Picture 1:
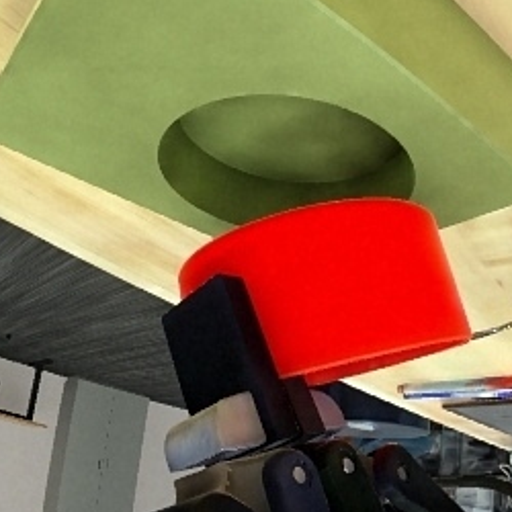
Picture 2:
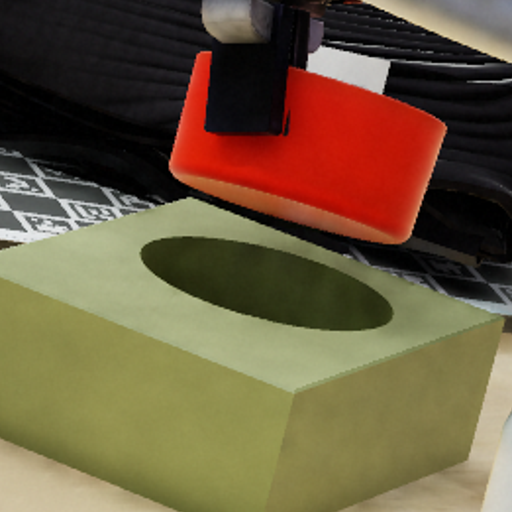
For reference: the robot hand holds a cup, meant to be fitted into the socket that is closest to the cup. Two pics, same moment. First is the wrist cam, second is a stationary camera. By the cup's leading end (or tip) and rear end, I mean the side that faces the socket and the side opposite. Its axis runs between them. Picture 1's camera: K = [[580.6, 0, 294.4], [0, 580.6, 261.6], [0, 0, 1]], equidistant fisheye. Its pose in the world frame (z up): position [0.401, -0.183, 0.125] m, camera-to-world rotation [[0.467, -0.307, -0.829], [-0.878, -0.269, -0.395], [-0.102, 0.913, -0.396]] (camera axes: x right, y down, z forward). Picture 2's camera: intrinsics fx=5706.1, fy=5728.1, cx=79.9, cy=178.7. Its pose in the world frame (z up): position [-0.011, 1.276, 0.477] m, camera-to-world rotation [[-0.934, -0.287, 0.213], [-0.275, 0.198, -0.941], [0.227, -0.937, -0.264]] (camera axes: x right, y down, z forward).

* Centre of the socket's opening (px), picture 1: (284, 178)
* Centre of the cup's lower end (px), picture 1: (305, 247)
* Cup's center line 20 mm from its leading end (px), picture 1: (322, 319)
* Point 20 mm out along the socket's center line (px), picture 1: (276, 241)
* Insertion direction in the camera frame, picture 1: [0.10, -0.91, 0.40]
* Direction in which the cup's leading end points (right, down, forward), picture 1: [-0.22, -0.94, 0.25]
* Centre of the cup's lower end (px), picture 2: (286, 209)
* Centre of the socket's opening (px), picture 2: (266, 283)
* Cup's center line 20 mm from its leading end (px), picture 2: (306, 141)
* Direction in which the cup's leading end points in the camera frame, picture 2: [-0.29, 0.95, -0.08]
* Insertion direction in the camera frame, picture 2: [-0.23, 0.94, 0.26]
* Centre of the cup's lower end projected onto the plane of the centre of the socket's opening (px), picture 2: (270, 275)
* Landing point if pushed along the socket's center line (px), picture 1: (312, 185)
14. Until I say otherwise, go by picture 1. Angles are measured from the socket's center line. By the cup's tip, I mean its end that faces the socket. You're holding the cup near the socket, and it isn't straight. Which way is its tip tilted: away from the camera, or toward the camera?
toward
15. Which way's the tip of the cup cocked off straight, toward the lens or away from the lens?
Toward
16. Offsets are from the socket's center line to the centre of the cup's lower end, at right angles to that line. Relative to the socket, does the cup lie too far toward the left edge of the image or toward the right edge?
It lies too far toward the right edge.
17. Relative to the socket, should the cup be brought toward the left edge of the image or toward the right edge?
It should be brought toward the left edge.
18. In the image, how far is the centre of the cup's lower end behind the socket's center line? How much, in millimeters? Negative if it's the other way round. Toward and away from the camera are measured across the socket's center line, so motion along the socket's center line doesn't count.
+2.4
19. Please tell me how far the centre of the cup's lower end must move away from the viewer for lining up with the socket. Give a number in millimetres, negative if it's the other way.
-2.4
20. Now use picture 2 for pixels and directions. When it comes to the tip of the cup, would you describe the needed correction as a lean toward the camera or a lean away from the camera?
Away
